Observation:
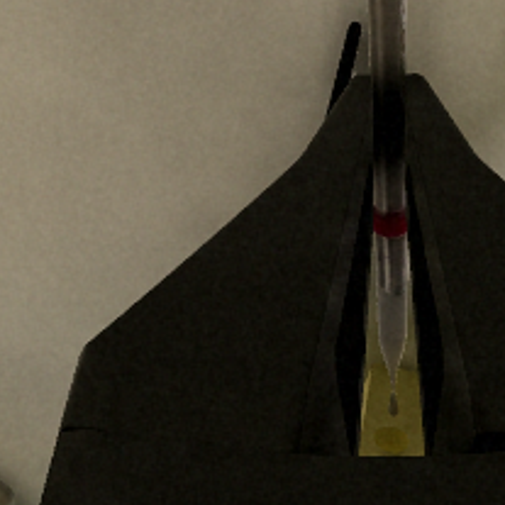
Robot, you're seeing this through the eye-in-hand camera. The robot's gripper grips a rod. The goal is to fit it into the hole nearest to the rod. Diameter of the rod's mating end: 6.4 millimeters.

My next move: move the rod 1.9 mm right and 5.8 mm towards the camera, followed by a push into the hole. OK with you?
No. Swing the rod's rear end 12 degrees right and 12 degrees away from the camera, pivoting on its leading end. Then make that move, and guide it straight in.

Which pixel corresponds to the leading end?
(393, 415)

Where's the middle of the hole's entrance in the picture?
(391, 439)

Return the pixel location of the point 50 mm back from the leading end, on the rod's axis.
(391, 288)

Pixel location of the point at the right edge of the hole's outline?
(408, 445)

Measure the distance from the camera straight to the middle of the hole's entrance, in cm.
18.5 cm

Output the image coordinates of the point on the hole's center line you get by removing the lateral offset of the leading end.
(394, 432)

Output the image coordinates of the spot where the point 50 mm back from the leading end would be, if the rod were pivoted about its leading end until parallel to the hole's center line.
(450, 274)

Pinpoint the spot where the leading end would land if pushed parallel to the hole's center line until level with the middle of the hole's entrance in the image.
(390, 422)
